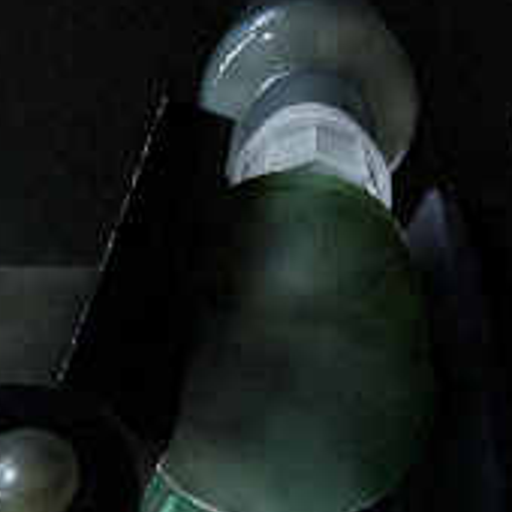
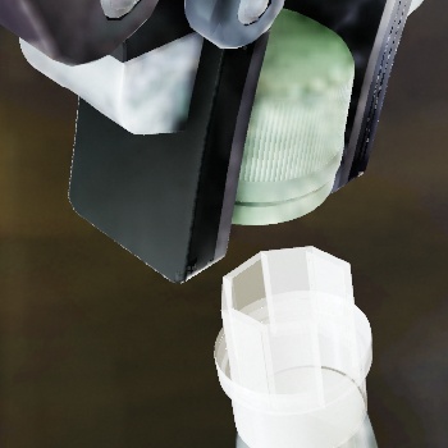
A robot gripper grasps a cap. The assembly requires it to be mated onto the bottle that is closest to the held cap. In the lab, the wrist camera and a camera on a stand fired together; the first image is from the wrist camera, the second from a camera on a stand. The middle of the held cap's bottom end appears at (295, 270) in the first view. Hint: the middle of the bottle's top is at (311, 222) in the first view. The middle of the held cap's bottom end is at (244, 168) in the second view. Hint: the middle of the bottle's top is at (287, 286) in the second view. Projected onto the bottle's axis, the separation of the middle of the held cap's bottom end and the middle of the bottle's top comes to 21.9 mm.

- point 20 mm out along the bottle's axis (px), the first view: (312, 292)
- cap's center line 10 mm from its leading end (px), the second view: (252, 109)
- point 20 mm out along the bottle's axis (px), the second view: (274, 175)
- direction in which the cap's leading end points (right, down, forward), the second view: [-0.22, 0.82, 0.53]
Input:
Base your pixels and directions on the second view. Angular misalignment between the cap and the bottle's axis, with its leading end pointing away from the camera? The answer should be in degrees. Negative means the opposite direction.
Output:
+6
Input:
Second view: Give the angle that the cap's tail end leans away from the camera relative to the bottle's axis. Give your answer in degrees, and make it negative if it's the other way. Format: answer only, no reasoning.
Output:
-6
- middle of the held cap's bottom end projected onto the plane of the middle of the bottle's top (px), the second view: (261, 292)
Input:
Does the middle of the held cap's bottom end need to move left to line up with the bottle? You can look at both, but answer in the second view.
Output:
no
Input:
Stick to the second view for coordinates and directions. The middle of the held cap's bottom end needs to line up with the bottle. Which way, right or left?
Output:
right
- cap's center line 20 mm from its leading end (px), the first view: (288, 425)
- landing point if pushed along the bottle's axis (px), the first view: (297, 198)
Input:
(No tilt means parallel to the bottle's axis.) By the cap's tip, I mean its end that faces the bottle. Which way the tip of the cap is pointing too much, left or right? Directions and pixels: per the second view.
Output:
It points too much to the left.
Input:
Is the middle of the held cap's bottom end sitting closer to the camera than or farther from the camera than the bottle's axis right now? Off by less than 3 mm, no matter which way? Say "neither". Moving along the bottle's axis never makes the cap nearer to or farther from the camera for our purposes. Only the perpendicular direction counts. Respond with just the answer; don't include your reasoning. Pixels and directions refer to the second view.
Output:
neither
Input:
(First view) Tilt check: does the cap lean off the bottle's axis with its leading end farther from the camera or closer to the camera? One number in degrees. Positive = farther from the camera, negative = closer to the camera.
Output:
-13
